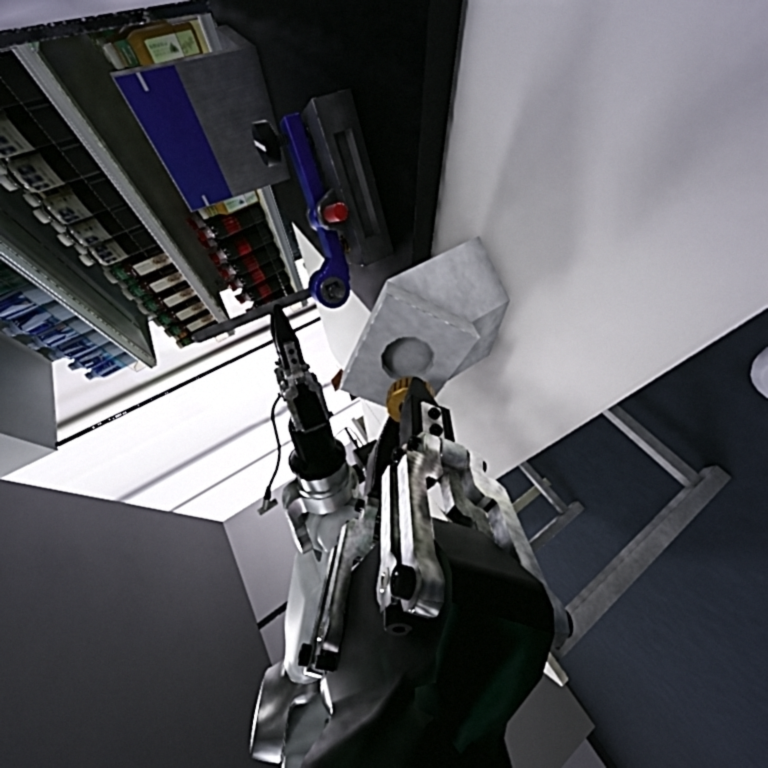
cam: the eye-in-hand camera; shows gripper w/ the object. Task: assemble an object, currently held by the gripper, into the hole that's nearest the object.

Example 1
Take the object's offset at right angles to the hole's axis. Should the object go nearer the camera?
Yes
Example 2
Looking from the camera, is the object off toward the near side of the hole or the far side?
Far side
